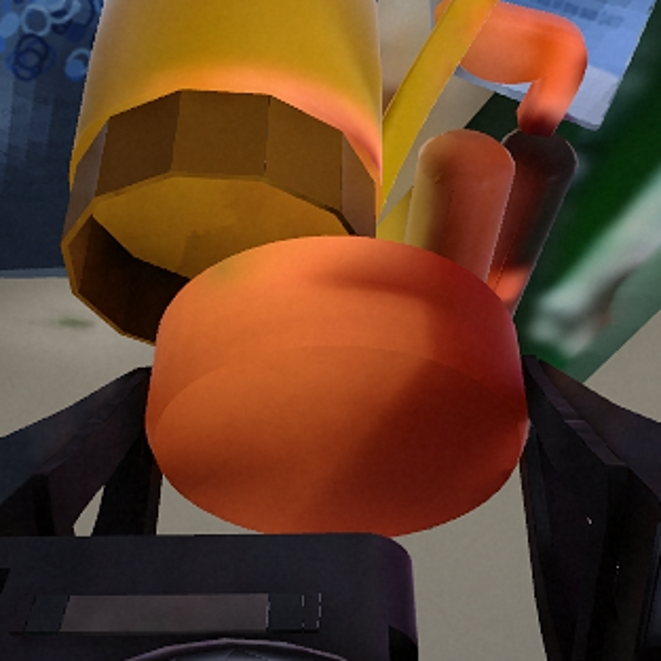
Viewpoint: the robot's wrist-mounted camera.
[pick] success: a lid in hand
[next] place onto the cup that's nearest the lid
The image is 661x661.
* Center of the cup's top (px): (219, 278)
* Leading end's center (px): (336, 356)
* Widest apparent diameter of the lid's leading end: 360 px
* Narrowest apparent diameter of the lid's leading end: 219 px
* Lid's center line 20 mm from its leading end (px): (335, 442)
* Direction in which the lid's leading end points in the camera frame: [0.02, -0.78, 0.63]
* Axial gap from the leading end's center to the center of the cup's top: 15.2 mm
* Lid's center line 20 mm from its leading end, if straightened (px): (334, 447)
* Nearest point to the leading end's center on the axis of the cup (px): (213, 341)
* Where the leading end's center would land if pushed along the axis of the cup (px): (336, 294)
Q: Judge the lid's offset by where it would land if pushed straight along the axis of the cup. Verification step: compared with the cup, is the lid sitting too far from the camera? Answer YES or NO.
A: YES
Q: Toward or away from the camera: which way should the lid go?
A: Toward the camera
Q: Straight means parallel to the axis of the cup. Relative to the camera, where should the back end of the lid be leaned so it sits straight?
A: Away from the camera
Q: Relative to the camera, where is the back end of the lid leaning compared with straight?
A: Toward the camera
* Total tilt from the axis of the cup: 5 degrees
